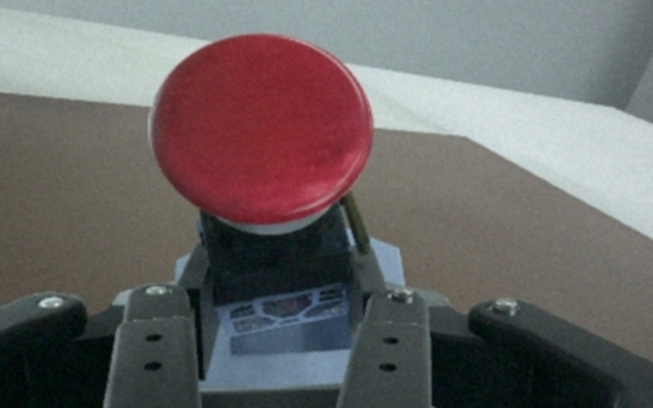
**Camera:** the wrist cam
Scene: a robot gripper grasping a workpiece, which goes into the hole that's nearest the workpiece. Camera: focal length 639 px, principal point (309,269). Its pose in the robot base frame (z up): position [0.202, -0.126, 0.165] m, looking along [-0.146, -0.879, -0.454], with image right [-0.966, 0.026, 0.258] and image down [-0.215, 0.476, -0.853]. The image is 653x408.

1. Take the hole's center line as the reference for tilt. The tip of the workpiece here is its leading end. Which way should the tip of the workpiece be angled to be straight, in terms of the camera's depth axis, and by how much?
Toward the camera, 10°
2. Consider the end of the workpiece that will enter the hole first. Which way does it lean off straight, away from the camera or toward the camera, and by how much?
Away from the camera, 10°
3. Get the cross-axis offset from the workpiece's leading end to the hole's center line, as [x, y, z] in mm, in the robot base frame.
[-0.9, -3.1, 1.9]
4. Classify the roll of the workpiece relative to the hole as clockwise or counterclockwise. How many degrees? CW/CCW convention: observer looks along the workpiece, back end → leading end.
9 degrees counterclockwise
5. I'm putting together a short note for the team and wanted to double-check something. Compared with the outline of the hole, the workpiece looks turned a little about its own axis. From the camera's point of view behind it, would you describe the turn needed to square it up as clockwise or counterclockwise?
Clockwise
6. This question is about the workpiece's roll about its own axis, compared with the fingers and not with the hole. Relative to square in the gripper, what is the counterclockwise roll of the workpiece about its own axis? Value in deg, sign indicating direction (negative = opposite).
+10
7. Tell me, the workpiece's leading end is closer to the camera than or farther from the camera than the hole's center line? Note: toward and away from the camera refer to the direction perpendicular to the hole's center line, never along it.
Closer
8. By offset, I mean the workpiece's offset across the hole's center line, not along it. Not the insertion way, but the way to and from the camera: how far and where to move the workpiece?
3.3 mm farther from the camera
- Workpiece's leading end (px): (281,291)
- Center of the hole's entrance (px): (289,308)
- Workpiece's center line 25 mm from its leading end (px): (275,251)
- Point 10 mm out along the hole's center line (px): (287,290)
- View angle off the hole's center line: 32 degrees
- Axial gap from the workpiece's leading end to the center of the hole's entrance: 15.1 mm
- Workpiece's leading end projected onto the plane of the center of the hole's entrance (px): (284,318)
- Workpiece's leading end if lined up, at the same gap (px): (285,280)
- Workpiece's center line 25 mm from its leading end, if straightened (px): (274,237)
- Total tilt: 10 degrees
